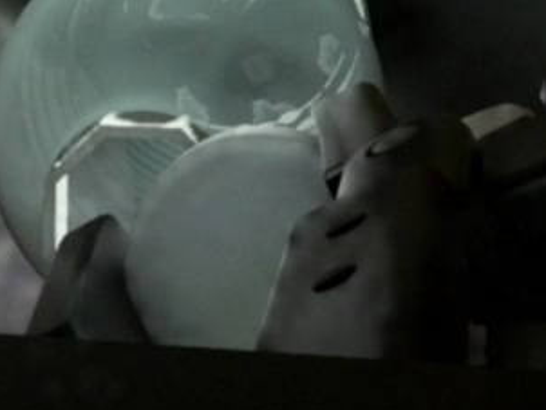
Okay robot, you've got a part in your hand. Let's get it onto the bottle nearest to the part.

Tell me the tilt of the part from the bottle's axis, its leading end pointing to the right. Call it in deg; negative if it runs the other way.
4
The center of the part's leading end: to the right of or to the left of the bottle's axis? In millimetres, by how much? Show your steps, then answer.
Leading end at (267, 254), bottle at (140, 222)
Gap along the axis ≈ 4.0 mm
Pushed straight on, it lands at (268, 245)
Its miss has a component of 129.4 px to the right
Scale that way ≈ 8.59 px/mm
Offset = 129.4 / 8.59 = 15.1 mm
Answer: Right, 15.1 mm
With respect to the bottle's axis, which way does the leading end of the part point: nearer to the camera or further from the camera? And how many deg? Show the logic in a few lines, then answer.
If it were straight, the part would be seen about 15° from end-on
It's seen about 11° from end-on
Its tail end leans 15 - 11 = 4° nearer to the camera, so its leading end points further from the camera
Answer: Further, 4°
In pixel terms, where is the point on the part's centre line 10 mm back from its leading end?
(259, 270)
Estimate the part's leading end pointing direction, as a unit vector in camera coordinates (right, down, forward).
[0.20, 0.05, 0.98]
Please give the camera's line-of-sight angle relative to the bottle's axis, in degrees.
16°
